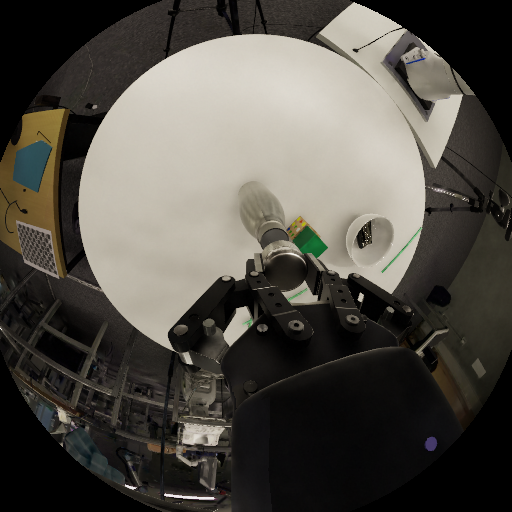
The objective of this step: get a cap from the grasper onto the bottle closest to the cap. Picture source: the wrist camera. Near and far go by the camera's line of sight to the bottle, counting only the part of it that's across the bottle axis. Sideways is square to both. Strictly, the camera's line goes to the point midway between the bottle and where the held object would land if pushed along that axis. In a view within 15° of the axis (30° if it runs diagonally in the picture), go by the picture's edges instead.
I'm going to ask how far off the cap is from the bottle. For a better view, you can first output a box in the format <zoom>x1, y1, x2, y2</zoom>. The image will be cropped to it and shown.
<zoom>240, 190, 340, 290</zoom>
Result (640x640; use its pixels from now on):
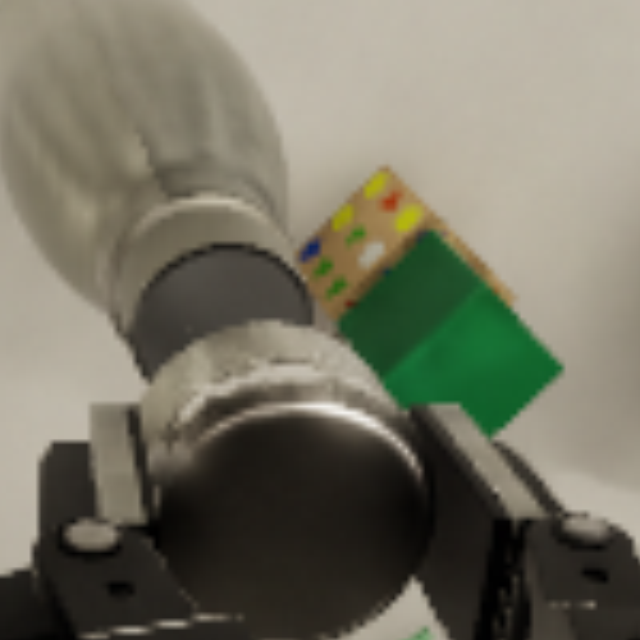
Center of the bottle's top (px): (223, 330)
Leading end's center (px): (259, 449)
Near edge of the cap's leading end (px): (206, 333)
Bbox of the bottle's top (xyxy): [130, 242, 312, 411]
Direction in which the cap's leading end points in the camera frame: [-0.06, -0.37, 0.93]
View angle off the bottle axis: 29°
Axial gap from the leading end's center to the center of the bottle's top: 36.6 mm
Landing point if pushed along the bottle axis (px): (210, 337)

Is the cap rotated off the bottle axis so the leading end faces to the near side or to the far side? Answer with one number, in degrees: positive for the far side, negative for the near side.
9

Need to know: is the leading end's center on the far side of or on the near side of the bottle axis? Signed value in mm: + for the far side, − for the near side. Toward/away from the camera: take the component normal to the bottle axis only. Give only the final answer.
0.3
